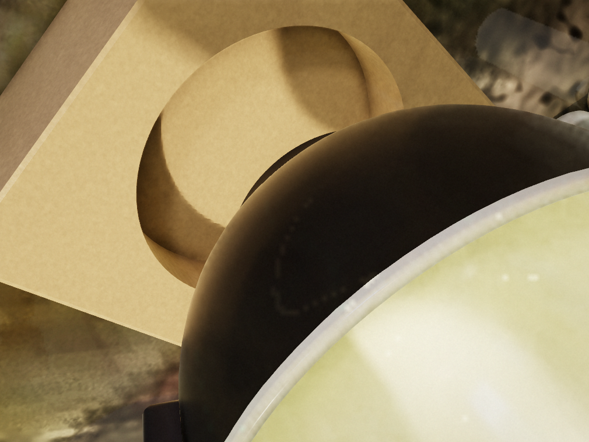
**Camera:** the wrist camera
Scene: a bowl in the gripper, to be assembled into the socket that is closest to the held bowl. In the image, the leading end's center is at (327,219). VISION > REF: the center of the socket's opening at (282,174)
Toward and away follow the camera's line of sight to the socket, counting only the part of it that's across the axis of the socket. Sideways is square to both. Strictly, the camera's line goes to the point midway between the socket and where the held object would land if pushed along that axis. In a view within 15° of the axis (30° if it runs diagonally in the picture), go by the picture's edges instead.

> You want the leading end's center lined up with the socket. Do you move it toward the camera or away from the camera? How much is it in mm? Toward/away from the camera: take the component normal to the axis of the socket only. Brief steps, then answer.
Leading end at (327,219), socket at (282,174)
Gap along the axis ≈ 38.8 mm
Pushed straight in, it lands at (260,152)
Its miss has a component of 30.5 px toward the camera
Scale that way ≈ 2.65 px/mm
Offset = 30.5 / 2.65 = 11.5 mm
So: Away, 11.5 mm
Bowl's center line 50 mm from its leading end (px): (440,363)
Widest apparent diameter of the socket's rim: 301 px
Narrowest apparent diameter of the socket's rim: 233 px
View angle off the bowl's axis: 47°
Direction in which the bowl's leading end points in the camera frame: [-0.42, -0.58, 0.69]
